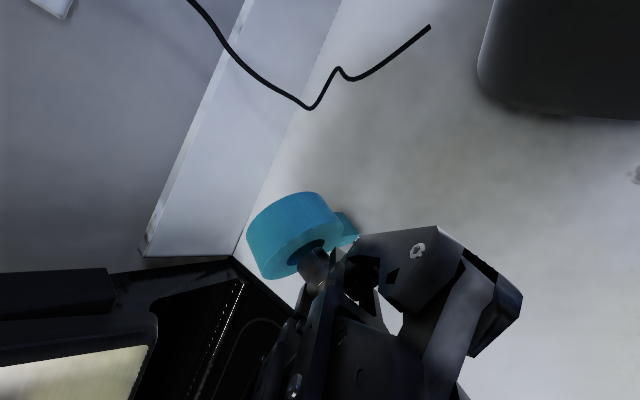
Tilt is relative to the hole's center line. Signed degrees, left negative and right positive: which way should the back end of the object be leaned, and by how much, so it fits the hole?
-8°
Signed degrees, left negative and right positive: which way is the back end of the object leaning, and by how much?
+8°
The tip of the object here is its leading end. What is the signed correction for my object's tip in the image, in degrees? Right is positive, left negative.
8°
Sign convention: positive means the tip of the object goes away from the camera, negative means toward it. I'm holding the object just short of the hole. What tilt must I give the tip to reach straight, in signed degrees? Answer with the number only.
-4
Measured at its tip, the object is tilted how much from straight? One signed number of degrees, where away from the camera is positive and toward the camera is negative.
+4°
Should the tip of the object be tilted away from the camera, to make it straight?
No
